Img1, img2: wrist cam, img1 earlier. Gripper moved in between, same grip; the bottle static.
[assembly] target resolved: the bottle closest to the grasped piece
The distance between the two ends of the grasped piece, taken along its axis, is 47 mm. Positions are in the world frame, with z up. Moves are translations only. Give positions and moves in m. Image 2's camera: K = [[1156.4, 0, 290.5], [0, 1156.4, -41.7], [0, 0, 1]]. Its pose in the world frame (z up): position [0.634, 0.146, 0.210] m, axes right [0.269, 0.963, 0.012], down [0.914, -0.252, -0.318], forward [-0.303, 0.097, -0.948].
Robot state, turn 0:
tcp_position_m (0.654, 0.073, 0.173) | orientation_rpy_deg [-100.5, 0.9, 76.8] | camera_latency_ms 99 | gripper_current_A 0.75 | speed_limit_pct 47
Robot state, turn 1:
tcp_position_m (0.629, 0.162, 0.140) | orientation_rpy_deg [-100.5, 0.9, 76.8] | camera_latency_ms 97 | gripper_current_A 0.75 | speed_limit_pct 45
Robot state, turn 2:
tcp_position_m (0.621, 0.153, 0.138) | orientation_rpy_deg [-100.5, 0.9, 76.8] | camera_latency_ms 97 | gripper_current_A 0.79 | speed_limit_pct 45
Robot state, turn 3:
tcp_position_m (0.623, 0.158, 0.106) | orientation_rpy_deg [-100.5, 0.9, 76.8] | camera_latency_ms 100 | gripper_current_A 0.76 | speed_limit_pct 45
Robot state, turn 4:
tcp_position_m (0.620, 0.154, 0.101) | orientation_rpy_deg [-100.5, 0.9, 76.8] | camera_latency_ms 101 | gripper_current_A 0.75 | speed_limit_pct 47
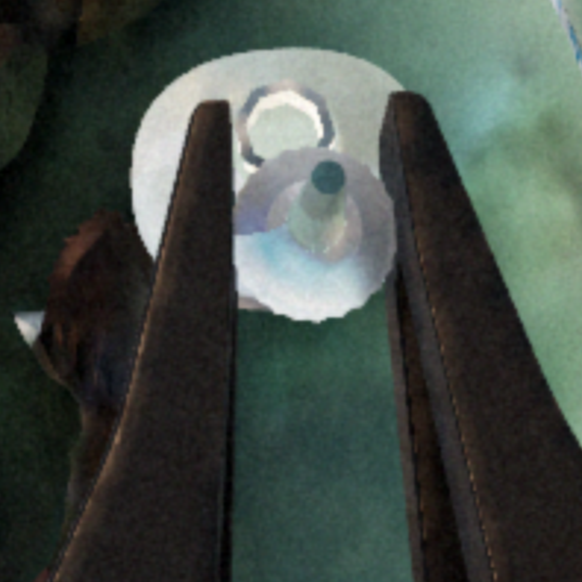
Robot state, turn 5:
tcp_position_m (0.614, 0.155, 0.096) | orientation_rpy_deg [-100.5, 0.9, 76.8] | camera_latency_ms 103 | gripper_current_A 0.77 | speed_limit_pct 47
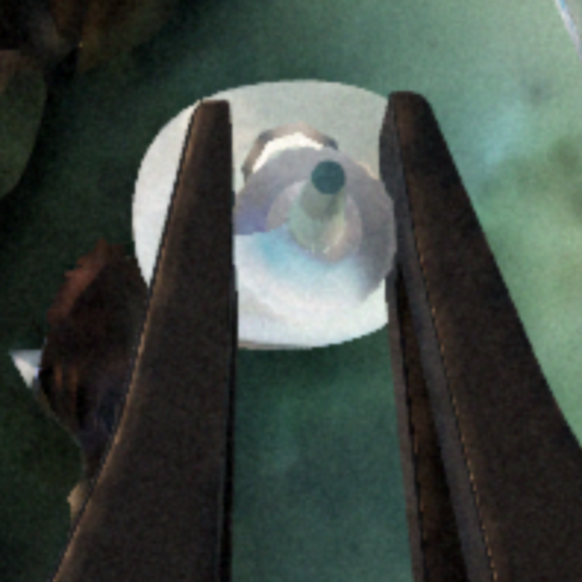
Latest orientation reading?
[-100.5, 0.9, 76.8]

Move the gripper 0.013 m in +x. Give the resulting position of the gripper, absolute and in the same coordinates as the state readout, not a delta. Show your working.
Now at (0.614, 0.155, 0.096)
Move by (0.013, 0.000, 0.000)
x: 0.614 + 0.013 = 0.627
y: 0.155 + 0.000 = 0.155
z: 0.096 + 0.000 = 0.096
Final answer: (0.627, 0.155, 0.096)

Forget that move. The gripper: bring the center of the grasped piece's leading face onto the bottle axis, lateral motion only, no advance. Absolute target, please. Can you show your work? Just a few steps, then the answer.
Now at (0.614, 0.155, 0.096)
Move by (-0.009, 0.001, 0.000)
x: 0.614 - 0.009 = 0.605
y: 0.155 + 0.001 = 0.156
z: 0.096 + 0.000 = 0.096
Final answer: (0.605, 0.156, 0.096)

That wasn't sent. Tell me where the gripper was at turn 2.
(0.621, 0.153, 0.138)
